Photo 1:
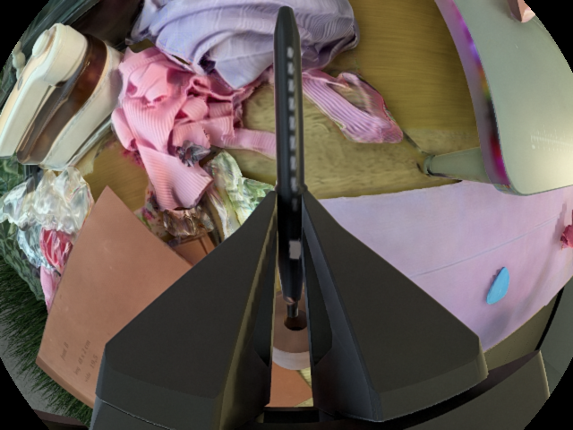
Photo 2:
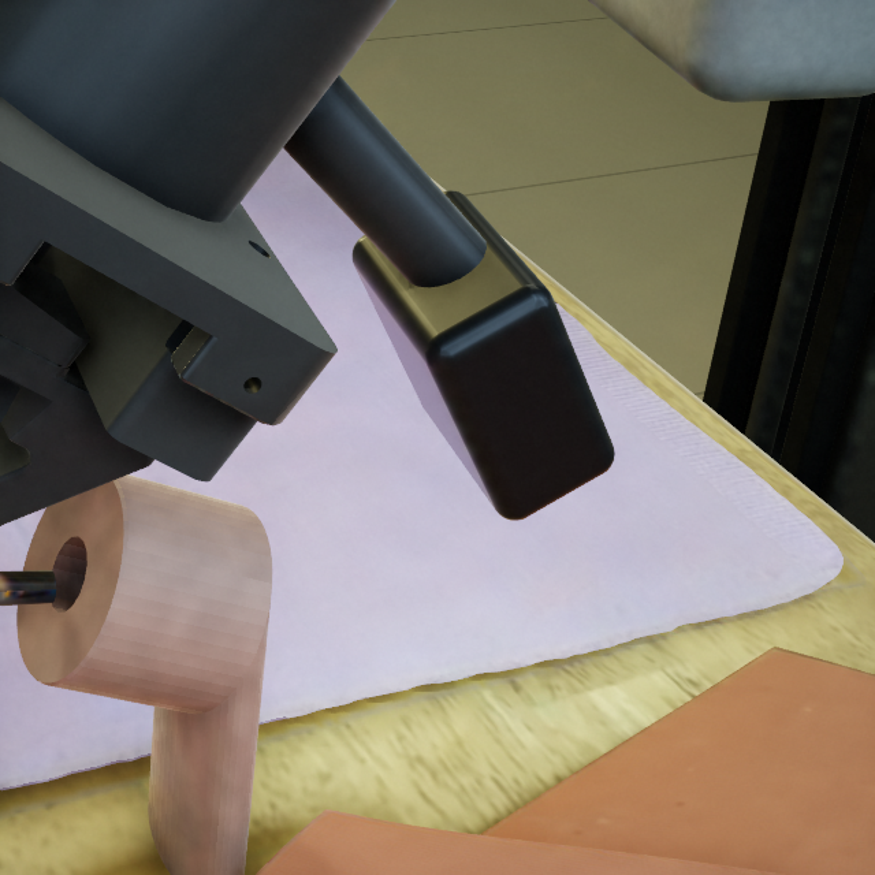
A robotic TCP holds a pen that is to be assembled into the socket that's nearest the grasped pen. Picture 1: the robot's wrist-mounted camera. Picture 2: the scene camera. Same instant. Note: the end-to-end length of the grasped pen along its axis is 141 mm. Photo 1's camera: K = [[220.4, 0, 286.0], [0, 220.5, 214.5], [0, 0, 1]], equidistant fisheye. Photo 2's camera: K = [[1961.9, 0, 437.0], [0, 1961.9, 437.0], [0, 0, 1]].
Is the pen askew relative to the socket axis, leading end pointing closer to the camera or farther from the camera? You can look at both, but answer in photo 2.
Closer
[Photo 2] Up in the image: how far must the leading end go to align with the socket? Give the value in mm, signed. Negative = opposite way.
2.7
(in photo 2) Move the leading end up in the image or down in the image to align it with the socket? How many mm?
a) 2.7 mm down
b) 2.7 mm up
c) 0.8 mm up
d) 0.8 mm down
b
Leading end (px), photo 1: (292, 314)
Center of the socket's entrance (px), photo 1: (296, 319)
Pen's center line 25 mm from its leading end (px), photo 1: (291, 273)
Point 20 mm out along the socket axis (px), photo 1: (295, 298)
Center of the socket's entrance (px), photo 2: (68, 574)
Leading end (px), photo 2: (52, 586)
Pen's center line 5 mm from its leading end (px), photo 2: (22, 587)
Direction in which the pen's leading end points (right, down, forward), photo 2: [0.89, 0.02, 0.45]
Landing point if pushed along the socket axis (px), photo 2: (65, 590)
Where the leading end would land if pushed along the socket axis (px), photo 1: (292, 316)
